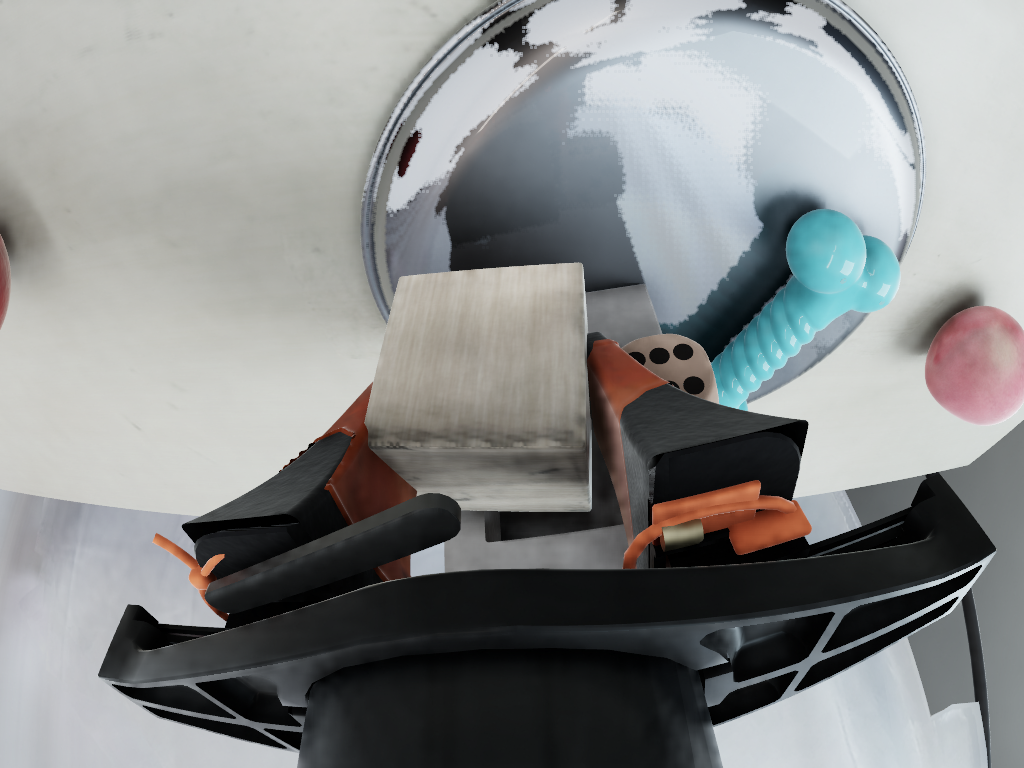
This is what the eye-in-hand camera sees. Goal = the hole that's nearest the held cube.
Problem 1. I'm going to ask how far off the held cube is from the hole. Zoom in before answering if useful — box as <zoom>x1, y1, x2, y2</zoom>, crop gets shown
<zoom>260, 180, 710, 630</zoom>
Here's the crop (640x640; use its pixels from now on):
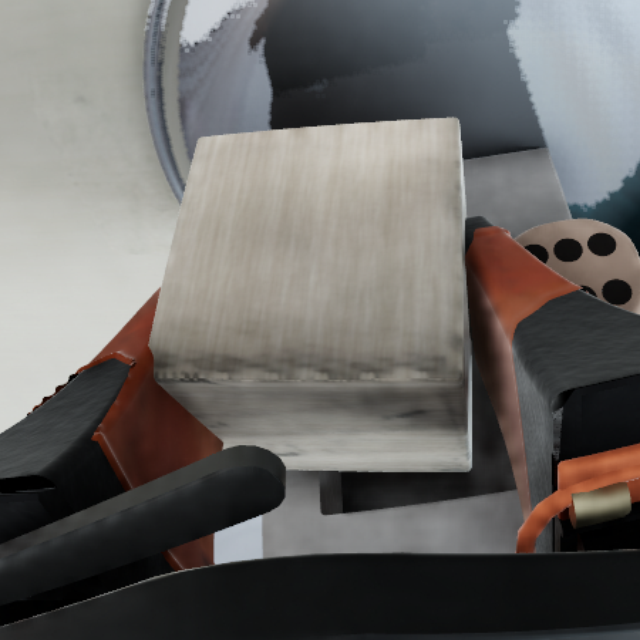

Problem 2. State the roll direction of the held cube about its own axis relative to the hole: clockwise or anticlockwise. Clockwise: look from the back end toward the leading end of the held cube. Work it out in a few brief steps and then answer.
Across its leading end, its midline runs from (253, 363) to (471, 360)
Matched to the hole, that would run from (252, 377) to (470, 346)
So it's rolled about 8° clockwise
So: Clockwise

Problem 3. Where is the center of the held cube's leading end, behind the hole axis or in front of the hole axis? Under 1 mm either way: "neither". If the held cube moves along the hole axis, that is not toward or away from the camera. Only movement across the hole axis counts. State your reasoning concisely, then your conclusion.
Leading end at (359, 362), hole at (432, 386)
Gap along the axis ≈ 4.3 mm
Pushed straight in, it lands at (362, 372)
Its miss has a component of 33.2 px away from the viewer
Scale that way ≈ 4.04 px/mm
Offset = 33.2 / 4.04 = 8.2 mm
So: Behind

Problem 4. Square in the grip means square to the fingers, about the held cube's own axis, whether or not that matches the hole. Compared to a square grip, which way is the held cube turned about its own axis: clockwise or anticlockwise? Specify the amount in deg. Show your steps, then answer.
Across its leading end, its midline runs from (253, 363) to (471, 360)
Square in the fingers, that would run from (252, 382) to (469, 341)
So it's rolled about 11° clockwise
So: Clockwise, 11 degrees

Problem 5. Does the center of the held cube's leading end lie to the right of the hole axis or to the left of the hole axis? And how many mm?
Left, 13.6 mm

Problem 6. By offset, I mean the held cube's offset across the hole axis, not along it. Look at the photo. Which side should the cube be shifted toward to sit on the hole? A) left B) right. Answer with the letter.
B

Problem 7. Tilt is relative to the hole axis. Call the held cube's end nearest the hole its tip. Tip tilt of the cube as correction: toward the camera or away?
As correction, the tip should be tilted 4° toward the camera.

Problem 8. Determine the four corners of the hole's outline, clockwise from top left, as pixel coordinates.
(312, 305), (526, 271), (574, 479), (320, 515)

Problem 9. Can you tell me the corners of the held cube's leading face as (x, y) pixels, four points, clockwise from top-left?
(266, 270), (470, 263), (471, 472), (239, 468)

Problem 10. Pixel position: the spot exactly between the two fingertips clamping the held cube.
(336, 297)

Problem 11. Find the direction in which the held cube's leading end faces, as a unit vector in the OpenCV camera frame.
[0.17, 0.50, 0.85]
